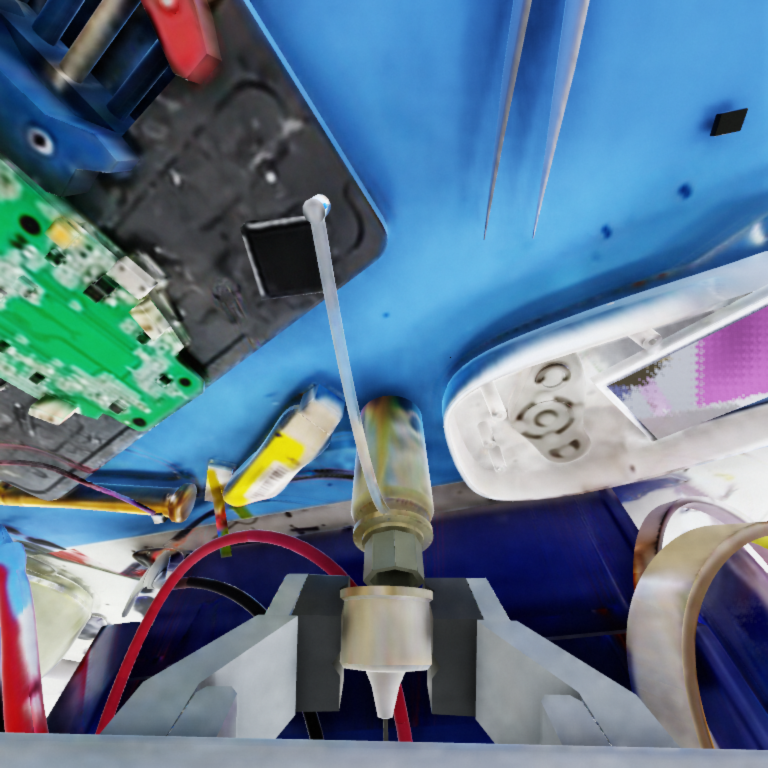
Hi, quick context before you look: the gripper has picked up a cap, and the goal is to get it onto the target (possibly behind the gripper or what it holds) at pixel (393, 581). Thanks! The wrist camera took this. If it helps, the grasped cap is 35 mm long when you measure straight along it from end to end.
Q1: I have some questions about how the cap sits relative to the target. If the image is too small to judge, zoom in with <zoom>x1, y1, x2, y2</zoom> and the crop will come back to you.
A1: <zoom>240, 448, 560, 768</zoom>
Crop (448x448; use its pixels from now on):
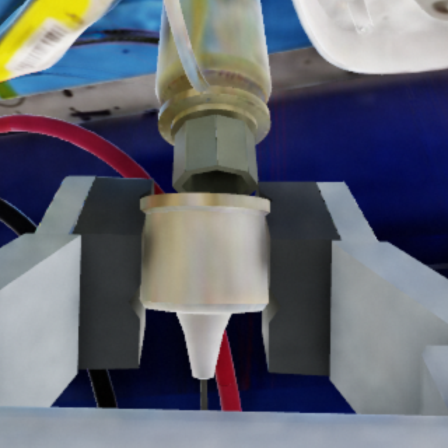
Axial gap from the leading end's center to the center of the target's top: 3 mm
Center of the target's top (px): [215, 186]

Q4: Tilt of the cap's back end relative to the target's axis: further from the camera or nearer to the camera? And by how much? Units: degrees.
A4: Further, 17°

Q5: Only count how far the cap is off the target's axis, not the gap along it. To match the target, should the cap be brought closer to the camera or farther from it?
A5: Farther

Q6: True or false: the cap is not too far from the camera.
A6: True

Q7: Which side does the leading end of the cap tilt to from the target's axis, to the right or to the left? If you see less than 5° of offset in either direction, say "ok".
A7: ok
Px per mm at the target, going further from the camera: 2.9
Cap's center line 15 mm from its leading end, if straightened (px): [205, 329]
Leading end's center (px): [204, 201]
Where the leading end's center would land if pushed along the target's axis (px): [204, 180]
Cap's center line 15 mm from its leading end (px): [203, 332]
